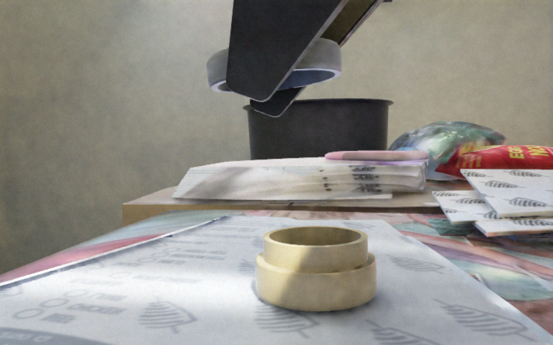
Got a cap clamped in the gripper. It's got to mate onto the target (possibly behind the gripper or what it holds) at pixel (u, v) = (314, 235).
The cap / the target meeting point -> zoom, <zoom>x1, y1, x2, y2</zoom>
<zoom>100, 0, 430, 330</zoom>
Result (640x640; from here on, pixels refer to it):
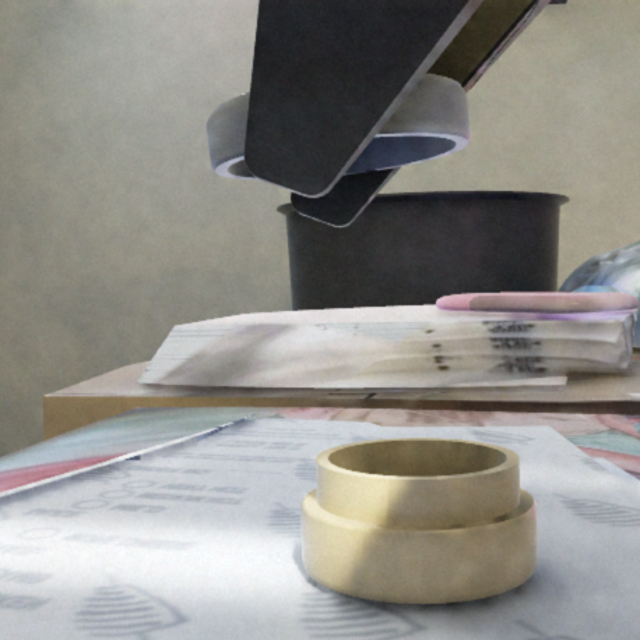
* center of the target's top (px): (416, 456)
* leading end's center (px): (341, 159)
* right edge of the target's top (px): (519, 454)
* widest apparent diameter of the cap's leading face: 261 px
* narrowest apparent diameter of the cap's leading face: 38 px
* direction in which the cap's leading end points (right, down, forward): [0.11, 0.99, 0.05]
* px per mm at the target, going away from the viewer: 1.3
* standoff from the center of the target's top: 48.0 mm
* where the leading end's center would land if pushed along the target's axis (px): (348, 470)
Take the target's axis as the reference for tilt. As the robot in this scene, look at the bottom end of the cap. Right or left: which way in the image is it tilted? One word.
right
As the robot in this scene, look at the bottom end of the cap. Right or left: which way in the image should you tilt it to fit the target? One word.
left
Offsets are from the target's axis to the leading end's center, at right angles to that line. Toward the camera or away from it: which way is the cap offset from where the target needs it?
Toward
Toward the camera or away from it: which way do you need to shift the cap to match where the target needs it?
Away
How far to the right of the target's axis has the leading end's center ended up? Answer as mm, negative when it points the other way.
-11.1
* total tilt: 5.2 degrees
